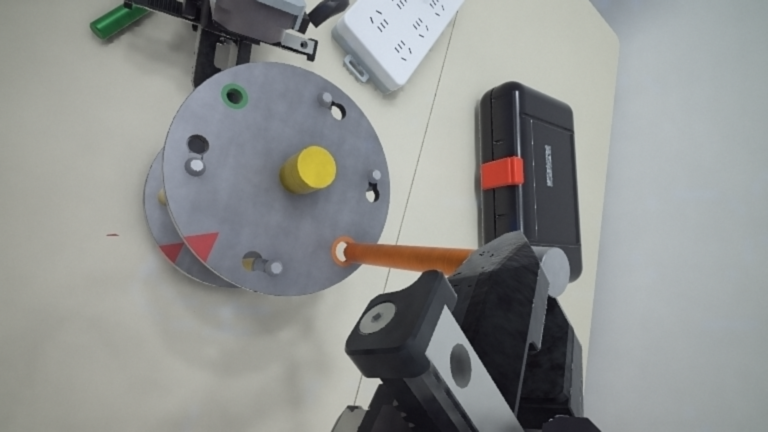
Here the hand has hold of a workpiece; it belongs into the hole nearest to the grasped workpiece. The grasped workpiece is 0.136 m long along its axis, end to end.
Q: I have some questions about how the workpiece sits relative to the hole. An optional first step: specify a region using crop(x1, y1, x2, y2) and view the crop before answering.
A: crop(310, 210, 410, 310)
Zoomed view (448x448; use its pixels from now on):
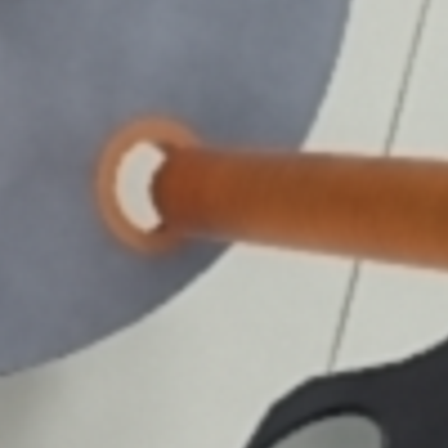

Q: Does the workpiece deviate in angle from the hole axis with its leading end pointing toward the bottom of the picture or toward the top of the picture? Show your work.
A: Leading end at (177, 189)
50 mm back along its center line: (396, 210)
If it were straight, that would be at (403, 174)
The difference has a component of 35.6 px toward the bottom of the picture
At about 9.01 px/mm, that's 35.6 / 9.01 = 4.0 mm
Its tail end leans asin(4.0 / 50) = 5° that way, so its leading end points toward the top of the picture
=> Up
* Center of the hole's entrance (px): (157, 185)
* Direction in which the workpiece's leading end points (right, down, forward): [-0.56, 0.03, 0.83]
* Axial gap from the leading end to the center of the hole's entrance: 2.5 mm
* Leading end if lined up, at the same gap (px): (166, 184)
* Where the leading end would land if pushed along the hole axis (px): (168, 189)
